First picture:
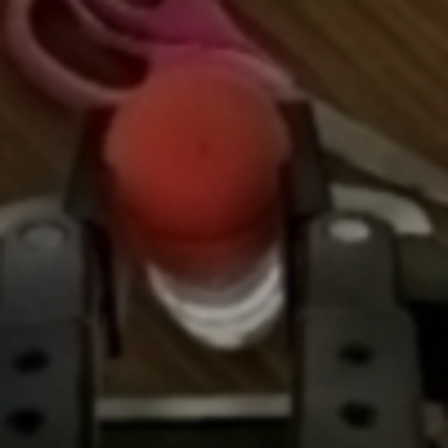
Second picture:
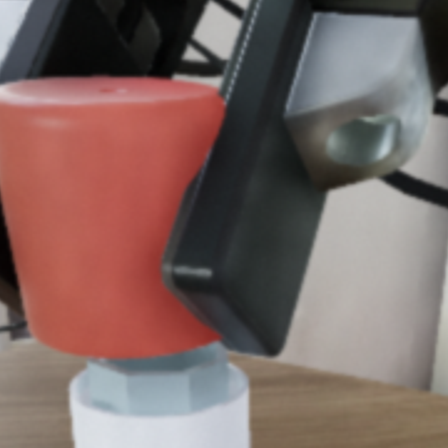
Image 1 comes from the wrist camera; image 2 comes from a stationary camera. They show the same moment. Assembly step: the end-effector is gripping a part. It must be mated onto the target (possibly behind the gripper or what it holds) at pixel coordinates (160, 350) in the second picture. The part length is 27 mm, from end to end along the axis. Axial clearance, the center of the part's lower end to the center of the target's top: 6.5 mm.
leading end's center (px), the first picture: (203, 203)
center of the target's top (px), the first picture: (211, 237)
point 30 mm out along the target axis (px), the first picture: (202, 203)
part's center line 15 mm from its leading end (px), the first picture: (199, 174)
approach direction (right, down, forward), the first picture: [-0.01, 0.40, 0.92]
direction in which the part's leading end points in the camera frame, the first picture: [-0.02, 0.49, 0.87]
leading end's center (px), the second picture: (144, 314)
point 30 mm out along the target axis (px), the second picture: (147, 114)
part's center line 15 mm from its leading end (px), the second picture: (127, 195)
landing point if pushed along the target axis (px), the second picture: (147, 362)
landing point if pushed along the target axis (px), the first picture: (205, 210)
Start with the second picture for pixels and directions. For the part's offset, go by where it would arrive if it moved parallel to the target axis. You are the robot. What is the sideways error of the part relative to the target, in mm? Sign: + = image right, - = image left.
-1.7 mm
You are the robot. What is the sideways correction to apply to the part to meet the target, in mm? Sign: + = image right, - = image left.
+1.7 mm
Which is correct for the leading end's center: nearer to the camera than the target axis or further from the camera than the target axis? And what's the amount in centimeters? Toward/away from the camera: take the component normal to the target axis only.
0.43 cm nearer
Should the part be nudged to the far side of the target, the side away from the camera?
Yes
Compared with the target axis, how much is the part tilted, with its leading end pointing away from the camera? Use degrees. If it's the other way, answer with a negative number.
4
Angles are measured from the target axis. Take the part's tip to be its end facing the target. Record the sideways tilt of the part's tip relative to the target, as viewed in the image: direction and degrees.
Right, 4°
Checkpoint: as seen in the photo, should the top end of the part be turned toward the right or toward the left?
right
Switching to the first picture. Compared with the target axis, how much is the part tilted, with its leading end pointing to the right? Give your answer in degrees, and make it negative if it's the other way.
-1
